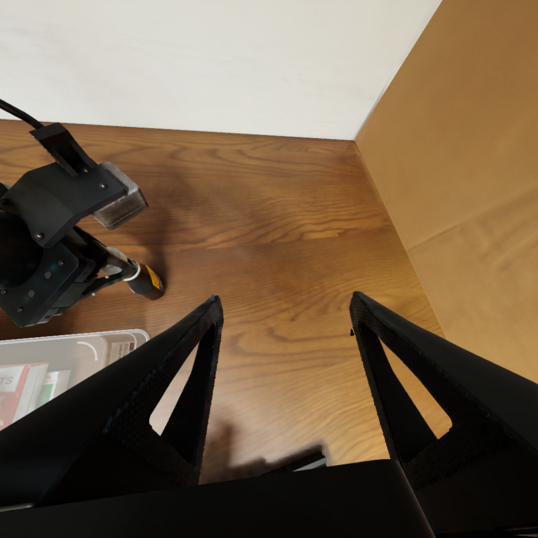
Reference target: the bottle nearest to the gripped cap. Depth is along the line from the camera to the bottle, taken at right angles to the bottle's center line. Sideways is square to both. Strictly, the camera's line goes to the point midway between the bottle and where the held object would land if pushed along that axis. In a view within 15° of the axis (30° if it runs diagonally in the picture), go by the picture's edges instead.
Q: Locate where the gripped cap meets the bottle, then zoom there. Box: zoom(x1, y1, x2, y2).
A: zoom(70, 210, 170, 310)
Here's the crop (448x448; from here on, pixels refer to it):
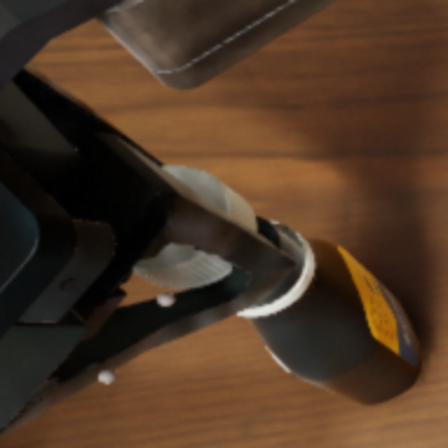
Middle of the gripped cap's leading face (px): (193, 236)
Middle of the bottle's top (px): (231, 250)
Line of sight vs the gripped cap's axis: 35 degrees
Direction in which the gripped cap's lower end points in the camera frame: [-0.19, 0.34, 0.92]
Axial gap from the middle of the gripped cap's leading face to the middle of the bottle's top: 17 mm
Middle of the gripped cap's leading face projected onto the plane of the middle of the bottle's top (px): (226, 258)
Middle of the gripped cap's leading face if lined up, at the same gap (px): (198, 228)
